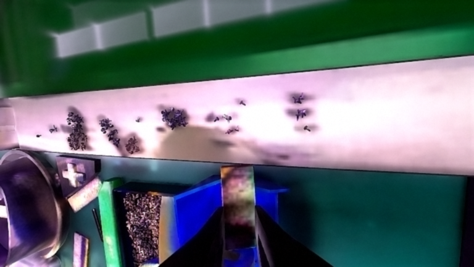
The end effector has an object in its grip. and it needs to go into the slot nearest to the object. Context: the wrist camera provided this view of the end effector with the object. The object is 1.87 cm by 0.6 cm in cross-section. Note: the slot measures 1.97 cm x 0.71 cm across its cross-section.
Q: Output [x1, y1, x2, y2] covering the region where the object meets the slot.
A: [160, 117, 310, 267]
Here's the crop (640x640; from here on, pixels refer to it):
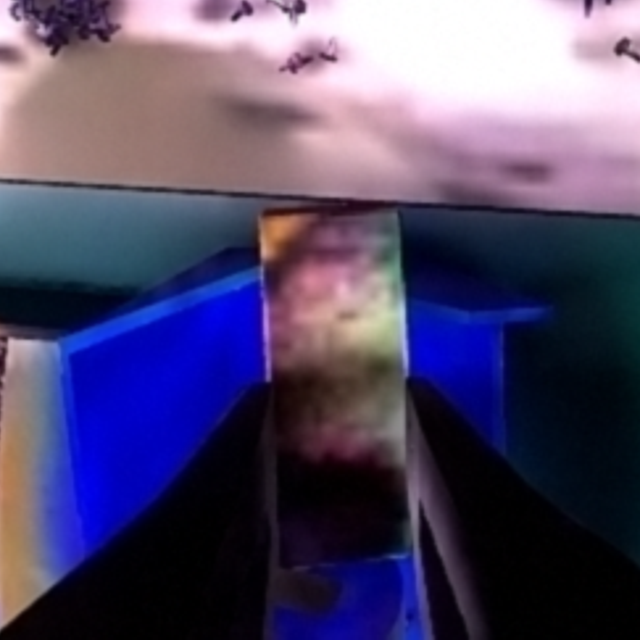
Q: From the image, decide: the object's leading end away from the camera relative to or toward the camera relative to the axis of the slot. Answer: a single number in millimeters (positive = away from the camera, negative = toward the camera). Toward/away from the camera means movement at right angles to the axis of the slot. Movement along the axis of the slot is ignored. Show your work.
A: Leading end at (343, 551), slot at (272, 584)
Gap along the axis ≈ 8.3 mm
Pushed straight in, it lands at (344, 607)
Its miss has a component of 26.7 px toward the camera
Scale that way ≈ 5.38 px/mm
Offset = 26.7 / 5.38 = 5.0 mm
=> -5.0
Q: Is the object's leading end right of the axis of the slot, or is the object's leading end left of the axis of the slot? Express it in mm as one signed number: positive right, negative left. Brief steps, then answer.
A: Leading end at (343, 551), slot at (272, 584)
Gap along the axis ≈ 8.3 mm
Pushed straight in, it lands at (344, 607)
Its miss has a component of 72.0 px right
Scale that way ≈ 7.14 px/mm
Offset = 72.0 / 7.14 = 10.1 mm
=> 10.1
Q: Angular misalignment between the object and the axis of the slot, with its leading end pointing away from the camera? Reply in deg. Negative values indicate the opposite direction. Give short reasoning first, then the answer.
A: Leading end at (343, 551)
30 mm back along its center line: (334, 334)
If it were straight, that would be at (340, 341)
The difference has a component of 8.2 px away from the camera
At about 3.35 px/mm, that's 8.2 / 3.35 = 2.4 mm
Its rear end leans asin(2.4 / 30) = 5° that way, so its leading end points toward the camera
=> -5
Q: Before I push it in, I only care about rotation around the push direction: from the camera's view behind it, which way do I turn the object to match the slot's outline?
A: Clockwise
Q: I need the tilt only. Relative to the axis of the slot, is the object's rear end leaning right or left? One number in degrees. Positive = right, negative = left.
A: -1
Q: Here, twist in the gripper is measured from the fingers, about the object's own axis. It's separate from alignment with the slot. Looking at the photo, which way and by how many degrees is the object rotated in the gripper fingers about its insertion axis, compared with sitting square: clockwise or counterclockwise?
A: counterclockwise, 6°
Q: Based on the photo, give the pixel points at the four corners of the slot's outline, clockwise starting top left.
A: (220, 553), (345, 581), (330, 618), (198, 587)
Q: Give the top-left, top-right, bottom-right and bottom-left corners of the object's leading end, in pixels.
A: (274, 545), (406, 531), (415, 558), (276, 573)
